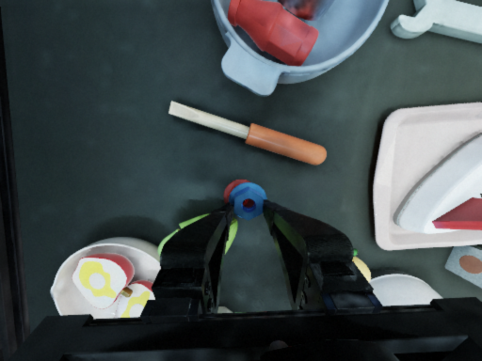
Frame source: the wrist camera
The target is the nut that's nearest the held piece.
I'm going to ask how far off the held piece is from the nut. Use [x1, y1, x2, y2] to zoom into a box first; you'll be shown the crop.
[190, 160, 290, 260]
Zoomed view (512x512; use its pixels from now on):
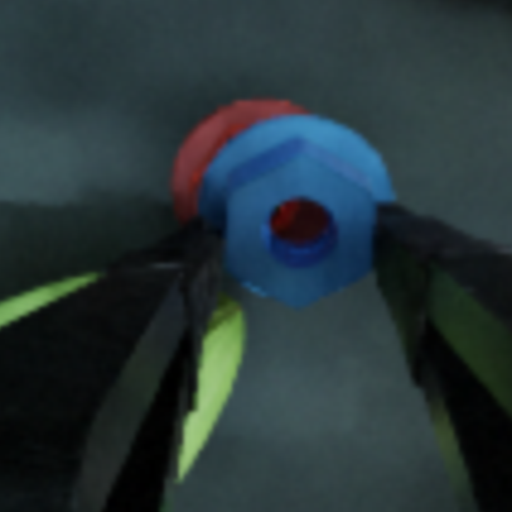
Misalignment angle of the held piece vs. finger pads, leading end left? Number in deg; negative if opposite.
1
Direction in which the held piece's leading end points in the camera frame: [-0.01, -0.22, 0.98]
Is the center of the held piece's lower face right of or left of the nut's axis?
Right
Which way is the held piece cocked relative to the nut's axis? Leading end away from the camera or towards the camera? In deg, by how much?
Towards, 3 degrees
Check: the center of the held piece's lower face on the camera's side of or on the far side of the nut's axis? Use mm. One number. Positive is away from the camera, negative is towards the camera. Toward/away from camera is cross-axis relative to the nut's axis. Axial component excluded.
1.4
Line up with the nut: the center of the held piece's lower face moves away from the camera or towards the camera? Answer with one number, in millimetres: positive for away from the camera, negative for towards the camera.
-1.4
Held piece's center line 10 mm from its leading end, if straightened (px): (300, 223)
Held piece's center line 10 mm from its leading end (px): (299, 227)
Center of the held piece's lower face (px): (295, 207)
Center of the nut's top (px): (263, 203)
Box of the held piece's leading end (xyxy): [198, 113, 393, 296]
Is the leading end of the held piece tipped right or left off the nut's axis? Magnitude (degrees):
Right, 2 degrees
